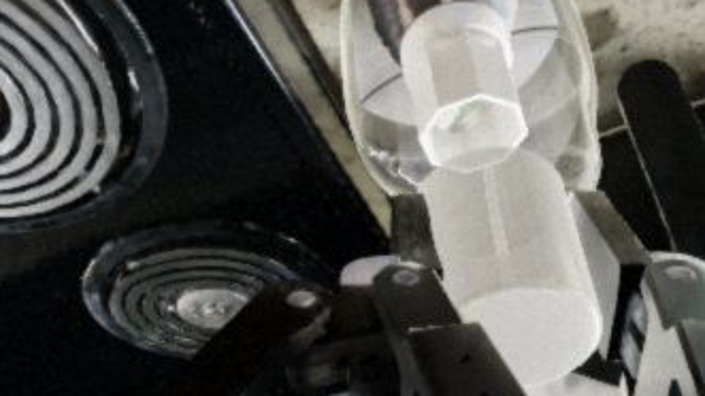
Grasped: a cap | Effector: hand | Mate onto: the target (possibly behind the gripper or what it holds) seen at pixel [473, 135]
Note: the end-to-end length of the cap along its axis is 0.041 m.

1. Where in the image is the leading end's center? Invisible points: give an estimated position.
(487, 207)

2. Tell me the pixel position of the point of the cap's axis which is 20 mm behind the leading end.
(501, 267)

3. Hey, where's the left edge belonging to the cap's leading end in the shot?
(414, 223)

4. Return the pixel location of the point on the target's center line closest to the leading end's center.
(494, 229)

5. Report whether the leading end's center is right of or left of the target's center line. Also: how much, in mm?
0.4 mm left

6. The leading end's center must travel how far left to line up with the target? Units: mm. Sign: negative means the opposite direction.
-0.4

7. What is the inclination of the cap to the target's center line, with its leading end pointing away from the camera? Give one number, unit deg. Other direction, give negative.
9

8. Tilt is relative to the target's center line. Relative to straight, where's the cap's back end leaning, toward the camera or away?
It's leaning toward the camera.

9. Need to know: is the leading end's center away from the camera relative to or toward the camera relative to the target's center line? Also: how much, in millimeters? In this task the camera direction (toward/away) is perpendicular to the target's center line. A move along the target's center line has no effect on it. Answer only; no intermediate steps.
9.5 mm toward

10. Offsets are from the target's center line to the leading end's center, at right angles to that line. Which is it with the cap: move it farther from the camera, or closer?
Move it farther from the camera, 9.5 mm.
